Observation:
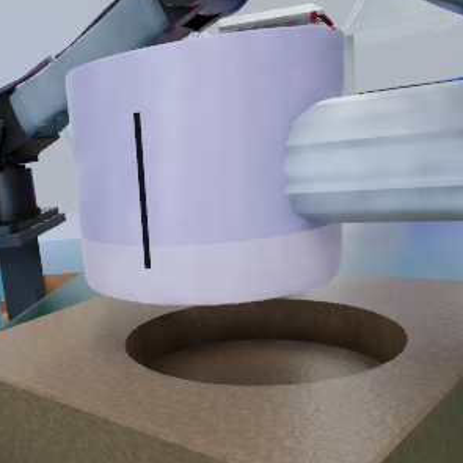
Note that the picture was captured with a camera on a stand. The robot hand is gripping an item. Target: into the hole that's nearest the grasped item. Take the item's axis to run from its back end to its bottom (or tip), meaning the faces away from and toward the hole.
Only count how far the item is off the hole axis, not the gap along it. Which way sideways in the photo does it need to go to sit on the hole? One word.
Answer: right
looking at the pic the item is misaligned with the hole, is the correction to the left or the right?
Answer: to the right
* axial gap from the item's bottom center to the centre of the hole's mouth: 17.9 mm
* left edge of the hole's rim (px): (125, 339)
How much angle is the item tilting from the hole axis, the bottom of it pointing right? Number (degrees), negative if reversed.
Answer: -2
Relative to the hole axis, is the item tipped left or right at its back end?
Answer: right
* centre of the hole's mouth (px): (253, 333)
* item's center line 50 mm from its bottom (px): (195, 75)
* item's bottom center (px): (205, 273)
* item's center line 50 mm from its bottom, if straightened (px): (188, 77)
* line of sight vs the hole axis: 71 degrees
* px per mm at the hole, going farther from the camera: 1.2
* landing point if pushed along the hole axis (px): (210, 337)
